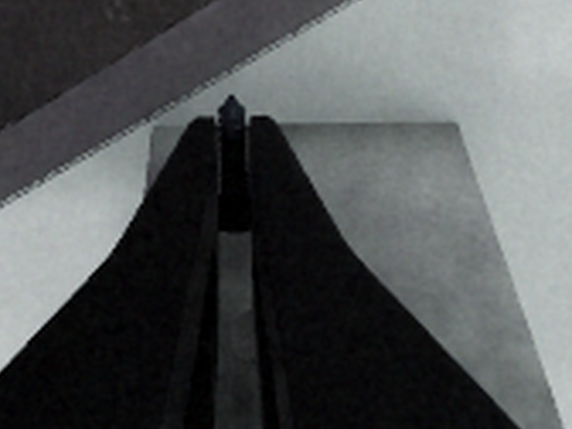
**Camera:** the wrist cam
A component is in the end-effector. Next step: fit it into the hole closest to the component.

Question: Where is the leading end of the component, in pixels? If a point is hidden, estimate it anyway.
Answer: (234, 213)
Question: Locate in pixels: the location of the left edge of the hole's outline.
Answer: (228, 335)
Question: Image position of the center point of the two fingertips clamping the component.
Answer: (233, 152)
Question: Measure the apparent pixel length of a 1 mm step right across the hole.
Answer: 7.2
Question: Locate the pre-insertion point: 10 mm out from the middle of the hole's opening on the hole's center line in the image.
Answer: (258, 286)
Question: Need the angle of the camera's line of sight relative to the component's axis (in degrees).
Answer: 47°
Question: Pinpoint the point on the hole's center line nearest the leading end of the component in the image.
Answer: (257, 236)
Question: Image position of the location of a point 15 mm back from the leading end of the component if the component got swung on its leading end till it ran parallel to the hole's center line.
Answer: (233, 127)
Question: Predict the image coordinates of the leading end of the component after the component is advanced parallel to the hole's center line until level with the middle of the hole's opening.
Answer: (237, 311)
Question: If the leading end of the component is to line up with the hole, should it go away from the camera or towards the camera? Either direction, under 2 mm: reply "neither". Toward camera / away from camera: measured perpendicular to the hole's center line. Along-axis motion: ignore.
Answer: Towards
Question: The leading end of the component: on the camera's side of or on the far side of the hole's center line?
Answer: Far side
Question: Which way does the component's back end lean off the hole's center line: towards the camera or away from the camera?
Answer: Away
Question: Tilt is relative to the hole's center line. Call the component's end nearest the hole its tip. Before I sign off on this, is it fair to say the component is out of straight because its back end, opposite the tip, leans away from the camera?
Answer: Yes
